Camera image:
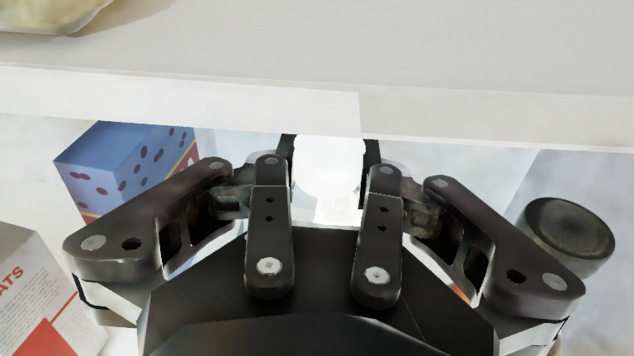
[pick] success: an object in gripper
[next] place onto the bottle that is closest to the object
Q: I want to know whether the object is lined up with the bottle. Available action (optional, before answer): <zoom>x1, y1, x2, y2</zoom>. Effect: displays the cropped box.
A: <zoom>240, 90, 410, 260</zoom>
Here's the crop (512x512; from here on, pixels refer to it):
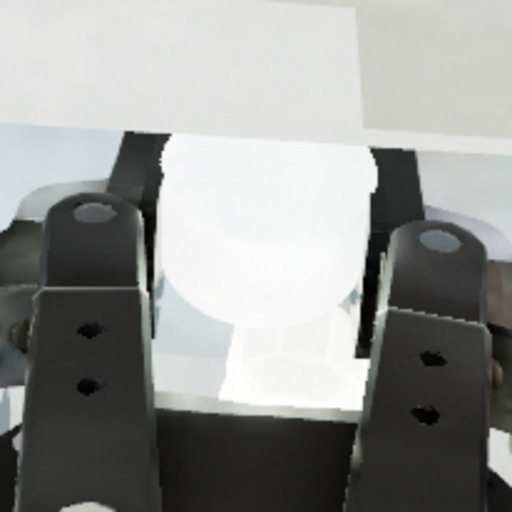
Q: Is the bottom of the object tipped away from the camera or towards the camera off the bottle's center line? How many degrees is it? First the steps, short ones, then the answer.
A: Bottom at (260,247)
10 mm back along its center line: (266,200)
If it were straight, that would be at (266,194)
The difference has a component of 5.5 px towards the camera
At about 4.42 px/mm, that's 5.5 / 4.42 = 1.2 mm
Its tail end leans asin(1.2 / 10) = 7° that way, so its bottom points away from the camera
Answer: away, 7°
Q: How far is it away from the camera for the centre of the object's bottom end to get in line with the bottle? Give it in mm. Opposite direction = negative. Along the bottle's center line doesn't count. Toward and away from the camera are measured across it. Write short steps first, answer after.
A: Bottom at (260,247), bottle at (303,350)
Gap along the axis ≈ 23.7 mm
Pushed straight on, it lands at (249,357)
Its miss has a component of 13.7 px towards the camera
Scale that way ≈ 4.46 px/mm
Offset = 13.7 / 4.46 = 3.1 mm
Answer: +3.1
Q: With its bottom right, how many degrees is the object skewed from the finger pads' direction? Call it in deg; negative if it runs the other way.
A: 0
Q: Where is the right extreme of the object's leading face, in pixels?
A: (364,260)
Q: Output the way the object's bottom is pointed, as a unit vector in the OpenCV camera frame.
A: [-0.05, 0.65, 0.76]
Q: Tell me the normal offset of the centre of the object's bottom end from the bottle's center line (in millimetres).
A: 9.0 mm
